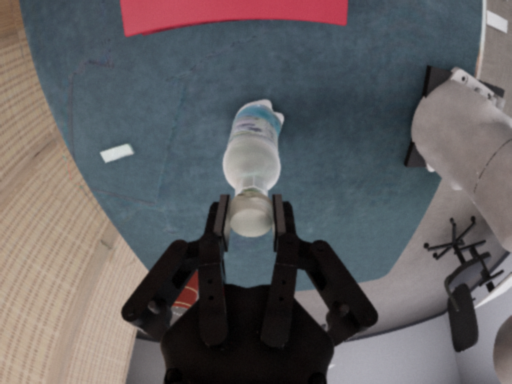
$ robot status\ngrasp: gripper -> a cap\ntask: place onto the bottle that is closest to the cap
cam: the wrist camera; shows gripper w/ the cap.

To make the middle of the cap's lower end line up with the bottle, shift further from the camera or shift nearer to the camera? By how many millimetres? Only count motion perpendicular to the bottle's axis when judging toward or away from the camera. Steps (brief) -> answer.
Leading end at (251, 207), bottle at (251, 198)
Gap along the axis ≈ 11.8 mm
Pushed straight on, it lands at (252, 196)
Its miss has a component of 1.8 px nearer to the camera
Scale that way ≈ 0.94 px/mm
Offset = 1.8 / 0.94 = 1.9 mm
Final answer: further, 1.9 mm

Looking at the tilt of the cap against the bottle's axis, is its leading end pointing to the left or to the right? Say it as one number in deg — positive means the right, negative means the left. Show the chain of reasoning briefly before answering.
Leading end at (251, 207)
10 mm back along its center line: (251, 217)
If it were straight, that would be at (251, 217)
The difference has a component of 0.1 px to the left
At about 1.4 px/mm, that's 0.1 / 1.4 = 0.1 mm
Its tail end leans asin(0.1 / 10) = 1° that way, so its leading end points to the right
Final answer: 1
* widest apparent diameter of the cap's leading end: 42 px
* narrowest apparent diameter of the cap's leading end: 30 px
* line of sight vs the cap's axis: 45 deg
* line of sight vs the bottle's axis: 43 deg
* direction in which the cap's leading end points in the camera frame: [0.02, -0.66, 0.75]
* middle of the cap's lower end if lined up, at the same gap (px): (251, 208)
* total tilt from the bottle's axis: 1 deg
